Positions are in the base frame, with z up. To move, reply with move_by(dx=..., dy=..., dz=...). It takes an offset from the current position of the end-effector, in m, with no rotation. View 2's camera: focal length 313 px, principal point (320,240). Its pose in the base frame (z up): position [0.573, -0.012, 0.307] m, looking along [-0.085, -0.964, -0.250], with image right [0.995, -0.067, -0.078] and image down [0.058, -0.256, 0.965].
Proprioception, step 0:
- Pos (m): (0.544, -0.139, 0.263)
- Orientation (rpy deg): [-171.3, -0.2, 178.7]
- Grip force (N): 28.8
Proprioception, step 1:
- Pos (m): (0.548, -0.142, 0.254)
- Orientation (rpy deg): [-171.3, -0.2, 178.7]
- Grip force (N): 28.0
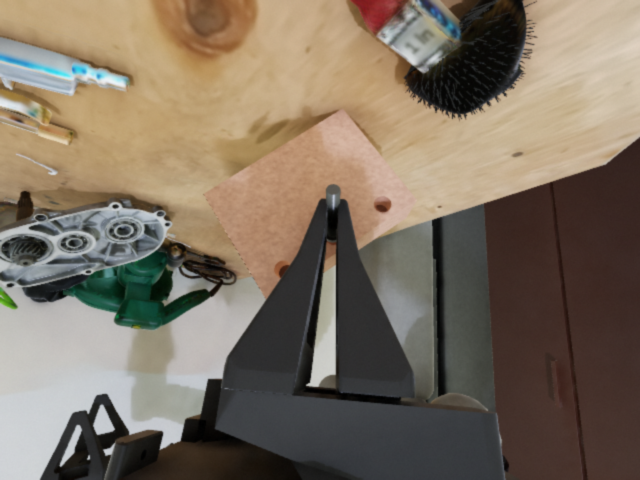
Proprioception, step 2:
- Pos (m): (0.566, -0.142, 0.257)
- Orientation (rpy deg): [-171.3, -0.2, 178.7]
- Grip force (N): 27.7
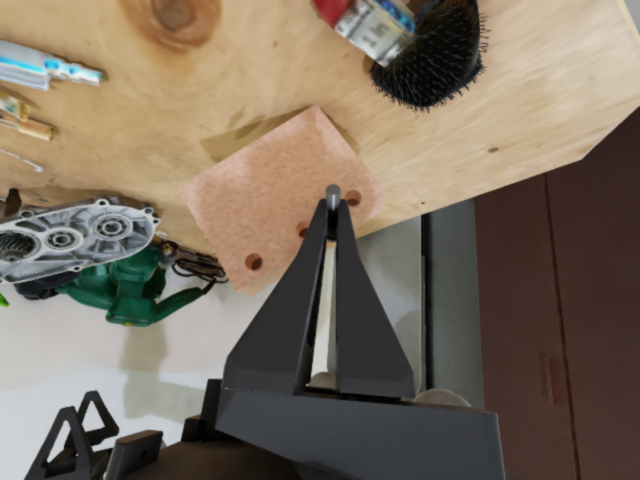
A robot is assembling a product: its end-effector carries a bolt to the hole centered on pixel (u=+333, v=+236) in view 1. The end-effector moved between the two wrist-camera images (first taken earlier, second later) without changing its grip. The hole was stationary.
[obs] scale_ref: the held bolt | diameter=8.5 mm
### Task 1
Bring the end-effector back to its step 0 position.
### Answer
move_by(dx=-0.022, dy=0.003, dz=0.006)
